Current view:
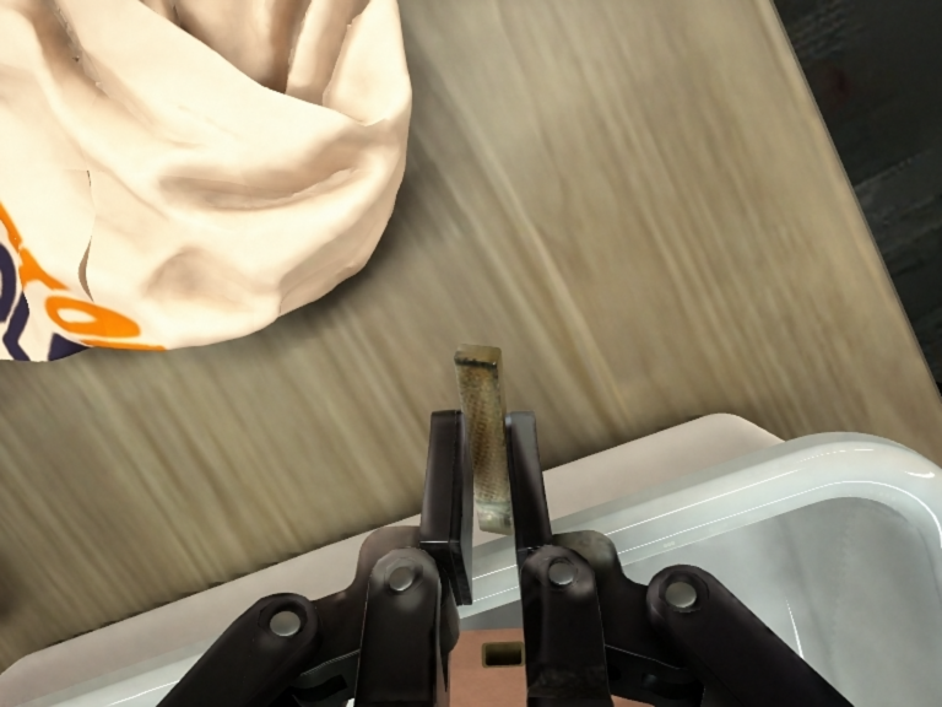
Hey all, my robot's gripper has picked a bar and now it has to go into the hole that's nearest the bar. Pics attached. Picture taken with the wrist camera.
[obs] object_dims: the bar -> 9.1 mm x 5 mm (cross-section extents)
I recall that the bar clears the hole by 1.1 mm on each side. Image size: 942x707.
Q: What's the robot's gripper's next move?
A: Swing the bar's rear end 8.0 degrees to the far side, pivoting on its leading end. Twist it 15.4 degrees counterclockwise, as seen from its rear end. Move the bar 0.2 cm left and 0.2 cm to the far side. Then slide it straight in.
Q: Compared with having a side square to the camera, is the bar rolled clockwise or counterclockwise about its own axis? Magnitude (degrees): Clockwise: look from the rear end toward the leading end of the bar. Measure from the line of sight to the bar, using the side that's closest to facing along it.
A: 19.0 degrees clockwise
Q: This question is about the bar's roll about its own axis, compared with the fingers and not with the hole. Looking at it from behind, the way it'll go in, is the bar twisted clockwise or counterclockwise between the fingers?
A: clockwise
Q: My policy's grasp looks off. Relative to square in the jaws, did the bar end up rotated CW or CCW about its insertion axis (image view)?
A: CW
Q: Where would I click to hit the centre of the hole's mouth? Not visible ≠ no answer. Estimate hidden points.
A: (503, 654)
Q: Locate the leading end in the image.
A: (498, 526)
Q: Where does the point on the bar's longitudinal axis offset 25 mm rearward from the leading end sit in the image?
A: (490, 464)
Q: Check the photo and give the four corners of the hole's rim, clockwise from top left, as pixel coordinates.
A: (484, 644), (520, 643), (522, 664), (485, 666)
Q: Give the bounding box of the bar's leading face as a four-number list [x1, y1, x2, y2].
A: [478, 515, 517, 537]
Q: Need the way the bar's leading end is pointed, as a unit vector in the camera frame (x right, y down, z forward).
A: [0.10, 0.75, 0.66]
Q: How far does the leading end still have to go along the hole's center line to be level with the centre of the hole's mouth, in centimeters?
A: 6.0 cm
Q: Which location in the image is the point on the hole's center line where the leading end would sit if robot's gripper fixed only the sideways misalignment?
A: (490, 519)
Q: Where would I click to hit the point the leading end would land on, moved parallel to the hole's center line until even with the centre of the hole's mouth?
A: (509, 661)
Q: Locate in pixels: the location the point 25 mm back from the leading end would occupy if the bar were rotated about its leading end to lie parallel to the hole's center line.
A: (492, 453)
